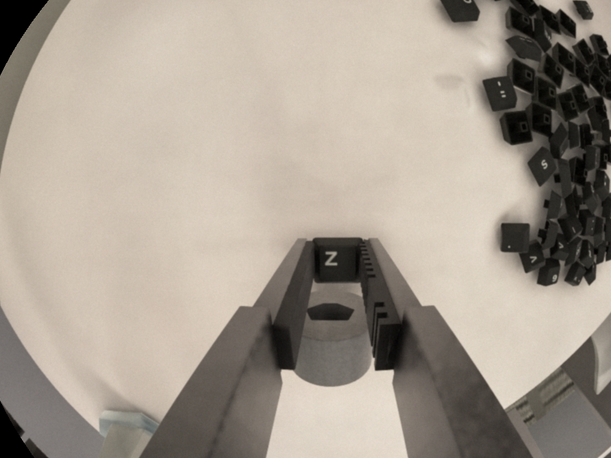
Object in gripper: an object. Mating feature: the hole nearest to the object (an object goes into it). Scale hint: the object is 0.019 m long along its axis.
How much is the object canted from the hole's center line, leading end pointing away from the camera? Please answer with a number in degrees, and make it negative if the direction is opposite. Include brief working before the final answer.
Leading end at (337, 284)
10 mm back along its center line: (337, 260)
If it were straight, that would be at (338, 260)
The difference has a component of 0.1 px towards the camera
At about 1.01 px/mm, that's 0.1 / 1.01 = 0.1 mm
Its back end leans asin(0.1 / 10) = 1° that way, so its leading end points away from the camera
Answer: 1

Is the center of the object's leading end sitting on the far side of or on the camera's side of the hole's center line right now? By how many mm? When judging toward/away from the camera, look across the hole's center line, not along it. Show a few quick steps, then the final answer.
Leading end at (337, 284), hole at (330, 311)
Gap along the axis ≈ 9.9 mm
Pushed straight in, it lands at (337, 306)
Its miss has a component of 4.5 px away from the camera
Scale that way ≈ 1.35 px/mm
Offset = 4.5 / 1.35 = 3.3 mm
Answer: far side, 3.3 mm
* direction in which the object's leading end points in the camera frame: [0.01, 0.96, 0.29]
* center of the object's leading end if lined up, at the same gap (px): (329, 288)
